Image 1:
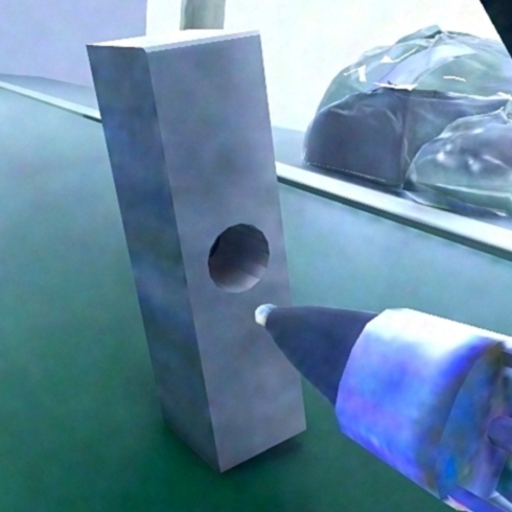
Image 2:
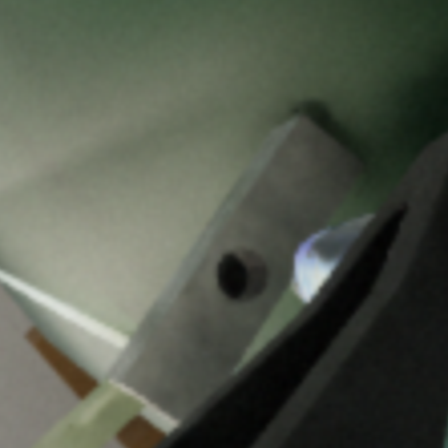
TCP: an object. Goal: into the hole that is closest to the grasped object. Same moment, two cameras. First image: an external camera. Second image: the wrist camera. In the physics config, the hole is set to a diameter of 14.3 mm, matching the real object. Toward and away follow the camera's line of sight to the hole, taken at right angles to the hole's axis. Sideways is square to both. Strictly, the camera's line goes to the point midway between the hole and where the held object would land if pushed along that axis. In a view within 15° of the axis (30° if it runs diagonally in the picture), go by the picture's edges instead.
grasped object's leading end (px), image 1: (260, 313)
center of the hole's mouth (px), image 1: (239, 258)
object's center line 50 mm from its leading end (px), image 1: (488, 423)
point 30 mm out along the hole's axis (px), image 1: (330, 301)
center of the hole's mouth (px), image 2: (242, 274)
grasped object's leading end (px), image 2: (296, 282)
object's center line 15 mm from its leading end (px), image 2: (315, 280)
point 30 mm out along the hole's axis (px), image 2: (277, 269)
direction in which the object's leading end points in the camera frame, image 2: [-0.43, 0.20, 0.88]
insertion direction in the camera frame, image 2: [-0.47, 0.19, 0.86]
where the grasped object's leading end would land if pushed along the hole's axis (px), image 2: (272, 285)
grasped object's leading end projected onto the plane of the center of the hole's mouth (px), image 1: (205, 282)

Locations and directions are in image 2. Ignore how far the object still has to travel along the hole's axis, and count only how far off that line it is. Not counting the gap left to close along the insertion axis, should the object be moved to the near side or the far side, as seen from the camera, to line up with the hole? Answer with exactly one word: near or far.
near

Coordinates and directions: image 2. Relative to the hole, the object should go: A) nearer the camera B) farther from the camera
A

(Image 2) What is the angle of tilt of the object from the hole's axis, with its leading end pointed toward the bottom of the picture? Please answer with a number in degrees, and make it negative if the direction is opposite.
0.7
